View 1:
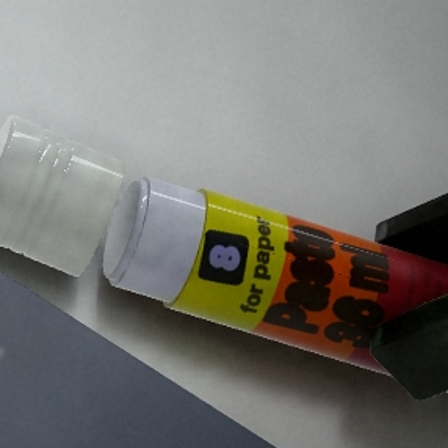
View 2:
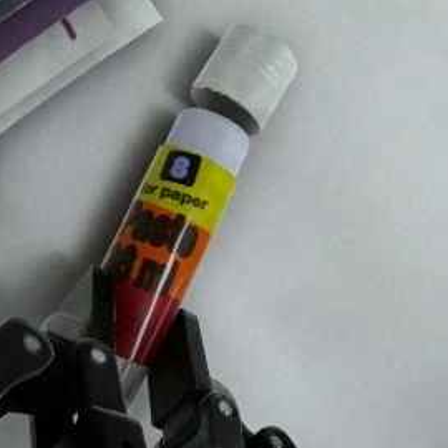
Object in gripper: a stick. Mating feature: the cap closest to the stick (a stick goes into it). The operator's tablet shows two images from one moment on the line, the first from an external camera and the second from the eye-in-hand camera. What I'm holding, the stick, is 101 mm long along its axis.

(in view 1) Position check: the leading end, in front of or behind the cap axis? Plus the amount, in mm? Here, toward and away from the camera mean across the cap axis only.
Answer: Behind, 0.5 mm
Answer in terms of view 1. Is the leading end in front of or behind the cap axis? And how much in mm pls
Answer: Behind, 0.5 mm
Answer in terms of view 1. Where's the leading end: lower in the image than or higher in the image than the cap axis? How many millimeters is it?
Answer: Higher, 0.1 mm
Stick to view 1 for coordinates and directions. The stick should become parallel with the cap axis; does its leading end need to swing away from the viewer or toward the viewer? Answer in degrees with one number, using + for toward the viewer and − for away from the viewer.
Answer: -4
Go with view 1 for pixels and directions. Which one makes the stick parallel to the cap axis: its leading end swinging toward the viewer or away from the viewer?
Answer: Away
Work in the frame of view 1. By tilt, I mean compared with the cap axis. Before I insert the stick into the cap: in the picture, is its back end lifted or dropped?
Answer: Lifted
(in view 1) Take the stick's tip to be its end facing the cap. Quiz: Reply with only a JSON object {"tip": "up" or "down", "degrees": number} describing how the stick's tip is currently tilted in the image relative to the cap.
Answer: {"tip": "down", "degrees": 5}
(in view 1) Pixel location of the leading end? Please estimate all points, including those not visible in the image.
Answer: (120, 228)
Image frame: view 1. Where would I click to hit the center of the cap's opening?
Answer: (100, 219)
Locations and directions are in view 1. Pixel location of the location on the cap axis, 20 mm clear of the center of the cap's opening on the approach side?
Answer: (177, 252)
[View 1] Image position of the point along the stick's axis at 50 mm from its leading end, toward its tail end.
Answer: (317, 289)
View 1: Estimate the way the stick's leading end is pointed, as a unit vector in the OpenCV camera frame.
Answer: [-0.94, -0.28, -0.19]
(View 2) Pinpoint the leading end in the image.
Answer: (216, 125)
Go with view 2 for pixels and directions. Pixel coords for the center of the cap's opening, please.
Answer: (224, 112)
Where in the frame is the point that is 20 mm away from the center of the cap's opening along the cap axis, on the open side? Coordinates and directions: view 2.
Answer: (194, 158)
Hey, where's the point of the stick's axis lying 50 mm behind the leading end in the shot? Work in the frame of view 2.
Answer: (155, 255)
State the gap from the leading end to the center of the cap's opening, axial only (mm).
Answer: 5.3 mm
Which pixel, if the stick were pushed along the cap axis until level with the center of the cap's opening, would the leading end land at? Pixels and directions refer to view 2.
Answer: (224, 112)
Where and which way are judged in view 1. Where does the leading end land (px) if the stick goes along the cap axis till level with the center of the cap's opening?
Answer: (99, 219)
